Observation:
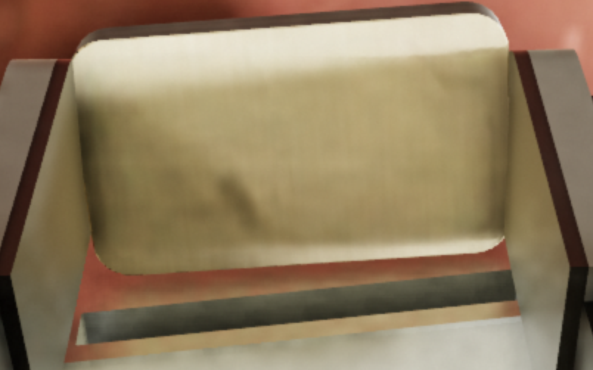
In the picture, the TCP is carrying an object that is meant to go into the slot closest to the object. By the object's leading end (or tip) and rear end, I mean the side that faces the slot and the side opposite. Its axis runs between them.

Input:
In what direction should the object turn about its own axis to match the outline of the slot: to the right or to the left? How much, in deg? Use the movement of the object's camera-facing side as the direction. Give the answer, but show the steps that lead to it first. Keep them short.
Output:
Across its leading end, its midline runs from (109, 268) to (500, 242)
Matched to the slot, that would run from (107, 274) to (497, 235)
So it's rolled about 4° to the left
Answer: Right, 4 deg

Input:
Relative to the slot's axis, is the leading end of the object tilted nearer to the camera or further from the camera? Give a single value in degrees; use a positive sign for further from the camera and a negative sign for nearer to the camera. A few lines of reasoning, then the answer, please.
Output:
Leading end at (303, 255)
20 mm back along its center line: (290, 94)
If it were straight, that would be at (289, 94)
The difference has a component of 0.4 px nearer to the camera
At about 3.08 px/mm, that's 0.4 / 3.08 = 0.1 mm
Its rear end leans asin(0.1 / 20) = 0° that way
Answer: 0

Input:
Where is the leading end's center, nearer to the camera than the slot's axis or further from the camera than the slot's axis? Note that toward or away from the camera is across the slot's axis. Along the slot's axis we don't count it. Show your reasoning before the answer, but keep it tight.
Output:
Leading end at (303, 255), slot at (302, 306)
Gap along the axis ≈ 2.4 mm
Pushed straight in, it lands at (305, 273)
Its miss has a component of 32.7 px further from the camera
Scale that way ≈ 4.23 px/mm
Offset = 32.7 / 4.23 = 7.7 mm
Answer: Further

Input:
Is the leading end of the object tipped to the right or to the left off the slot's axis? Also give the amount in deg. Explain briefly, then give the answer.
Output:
Leading end at (303, 255)
20 mm back along its center line: (290, 94)
If it were straight, that would be at (289, 94)
The difference has a component of 0.5 px to the right
At about 9.03 px/mm, that's 0.5 / 9.03 = 0.1 mm
Its rear end leans asin(0.1 / 20) = 0° that way
Answer: 0 deg
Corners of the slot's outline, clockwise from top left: (81, 313), (516, 268), (531, 298), (75, 345)
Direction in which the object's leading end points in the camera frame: [0.08, 0.93, 0.37]
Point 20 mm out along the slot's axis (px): (287, 140)
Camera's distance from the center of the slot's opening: 14.3 cm
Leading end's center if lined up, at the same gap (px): (300, 287)
